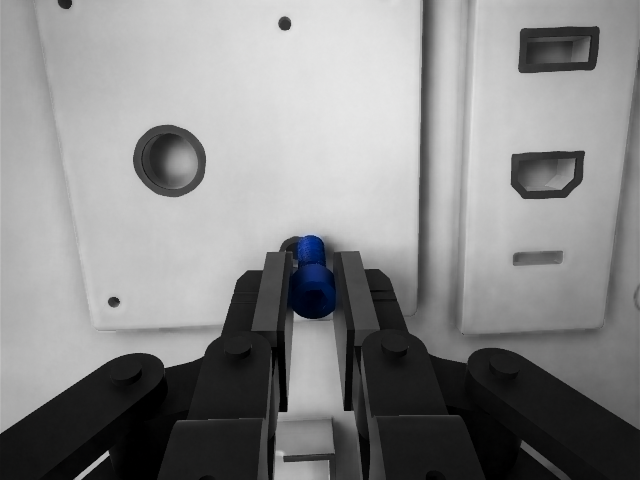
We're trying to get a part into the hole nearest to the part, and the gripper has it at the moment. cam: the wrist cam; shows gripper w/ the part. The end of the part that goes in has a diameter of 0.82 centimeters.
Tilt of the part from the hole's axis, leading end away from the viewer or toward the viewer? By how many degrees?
16 degrees toward
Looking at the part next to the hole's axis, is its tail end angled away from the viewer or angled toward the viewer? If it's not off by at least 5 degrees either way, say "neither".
Away
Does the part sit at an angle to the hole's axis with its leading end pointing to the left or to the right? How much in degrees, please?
1 degree left
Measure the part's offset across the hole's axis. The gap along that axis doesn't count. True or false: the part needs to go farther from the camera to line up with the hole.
True
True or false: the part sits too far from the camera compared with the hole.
False
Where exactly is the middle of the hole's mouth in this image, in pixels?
(297, 255)
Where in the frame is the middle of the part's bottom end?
(311, 245)
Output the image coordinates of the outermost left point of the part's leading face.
(297, 245)
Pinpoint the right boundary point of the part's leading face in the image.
(324, 245)
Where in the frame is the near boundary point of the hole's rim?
(297, 242)
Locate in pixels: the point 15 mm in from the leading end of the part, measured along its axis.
(312, 272)
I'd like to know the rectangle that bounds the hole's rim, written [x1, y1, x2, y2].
[284, 242, 311, 268]
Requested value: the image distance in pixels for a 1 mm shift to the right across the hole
3.1
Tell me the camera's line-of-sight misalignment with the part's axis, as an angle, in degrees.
31
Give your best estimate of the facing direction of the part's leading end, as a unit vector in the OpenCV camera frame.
[-0.04, -0.51, 0.86]
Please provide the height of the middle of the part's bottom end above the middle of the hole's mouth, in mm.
4.2
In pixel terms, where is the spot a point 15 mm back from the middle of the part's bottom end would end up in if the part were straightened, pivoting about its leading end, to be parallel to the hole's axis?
(311, 259)
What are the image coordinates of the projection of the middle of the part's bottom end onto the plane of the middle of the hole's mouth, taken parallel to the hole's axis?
(310, 242)
